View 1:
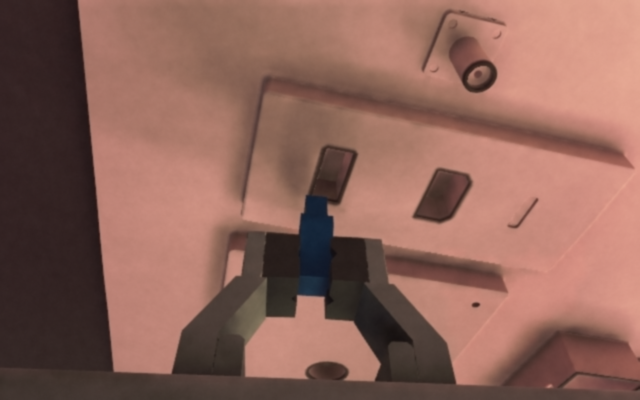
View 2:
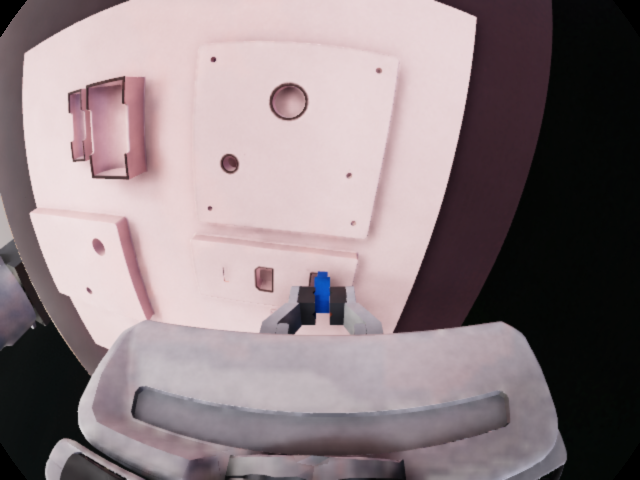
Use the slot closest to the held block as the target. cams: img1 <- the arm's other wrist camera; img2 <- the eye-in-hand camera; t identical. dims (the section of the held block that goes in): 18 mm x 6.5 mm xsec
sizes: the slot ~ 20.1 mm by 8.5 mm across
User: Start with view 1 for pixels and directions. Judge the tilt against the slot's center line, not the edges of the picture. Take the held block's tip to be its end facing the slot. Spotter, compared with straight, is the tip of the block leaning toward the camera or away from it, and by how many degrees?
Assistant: Toward the camera, 5°

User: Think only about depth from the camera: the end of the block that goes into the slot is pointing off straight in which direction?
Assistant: Toward the camera
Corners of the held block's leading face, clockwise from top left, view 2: x=317, y=271, x=327, y=271, x=327, y=293, x=318, y=293
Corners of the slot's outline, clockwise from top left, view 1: x=326, y=148, x=354, y=153, x=337, y=202, x=311, y=198
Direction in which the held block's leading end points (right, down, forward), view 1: [-0.01, -0.72, 0.69]
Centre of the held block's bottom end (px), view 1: x=313, y=215

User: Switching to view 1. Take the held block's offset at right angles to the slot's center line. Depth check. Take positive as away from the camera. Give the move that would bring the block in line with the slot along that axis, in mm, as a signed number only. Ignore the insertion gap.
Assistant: -8.6

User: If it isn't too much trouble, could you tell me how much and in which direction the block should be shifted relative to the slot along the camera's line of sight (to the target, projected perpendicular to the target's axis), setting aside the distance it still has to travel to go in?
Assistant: 8.6 mm toward the camera
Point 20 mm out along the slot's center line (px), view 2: x=315, y=305
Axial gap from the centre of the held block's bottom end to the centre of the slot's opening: 8.4 mm
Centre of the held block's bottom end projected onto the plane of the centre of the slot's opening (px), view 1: x=314, y=197
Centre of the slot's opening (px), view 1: x=332, y=176

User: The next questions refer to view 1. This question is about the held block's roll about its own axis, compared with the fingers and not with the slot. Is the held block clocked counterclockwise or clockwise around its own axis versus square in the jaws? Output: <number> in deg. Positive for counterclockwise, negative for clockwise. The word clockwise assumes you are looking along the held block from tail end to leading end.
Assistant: 0
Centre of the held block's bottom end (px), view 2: x=322, y=282
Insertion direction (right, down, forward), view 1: [0.00, -0.66, 0.75]

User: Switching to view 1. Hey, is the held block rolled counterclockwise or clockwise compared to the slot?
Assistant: Counterclockwise
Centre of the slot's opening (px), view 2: x=316, y=285
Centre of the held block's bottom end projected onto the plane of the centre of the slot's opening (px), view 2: x=322, y=275
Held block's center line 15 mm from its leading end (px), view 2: x=322, y=296
